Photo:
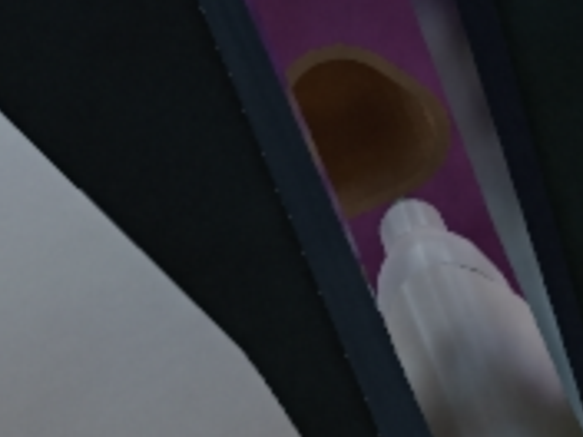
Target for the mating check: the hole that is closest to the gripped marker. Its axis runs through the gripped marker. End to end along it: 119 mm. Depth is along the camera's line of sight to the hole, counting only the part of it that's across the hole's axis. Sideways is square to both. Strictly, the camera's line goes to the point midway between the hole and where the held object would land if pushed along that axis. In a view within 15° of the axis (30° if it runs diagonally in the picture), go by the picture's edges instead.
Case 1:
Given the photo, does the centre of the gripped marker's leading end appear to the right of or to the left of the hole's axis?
Right

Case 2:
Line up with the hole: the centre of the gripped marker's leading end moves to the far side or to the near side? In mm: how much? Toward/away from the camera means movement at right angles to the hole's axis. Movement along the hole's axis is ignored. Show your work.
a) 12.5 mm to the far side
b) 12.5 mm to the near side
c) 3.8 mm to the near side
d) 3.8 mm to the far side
Leading end at (401, 203), hole at (350, 135)
Gap along the axis ≈ 7.4 mm
Pushed straight in, it lands at (386, 166)
Its miss has a component of 42.3 px to the far side
Scale that way ≈ 11.26 px/mm
Offset = 42.3 / 11.26 = 3.8 mm
Final answer: c

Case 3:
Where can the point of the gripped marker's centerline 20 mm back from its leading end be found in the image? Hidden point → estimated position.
(444, 308)

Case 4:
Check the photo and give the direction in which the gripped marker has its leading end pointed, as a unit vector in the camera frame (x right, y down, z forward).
[-0.09, -0.35, 0.93]

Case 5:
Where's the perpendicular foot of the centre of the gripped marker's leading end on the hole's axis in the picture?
(365, 171)

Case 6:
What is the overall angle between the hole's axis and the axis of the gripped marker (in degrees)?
0
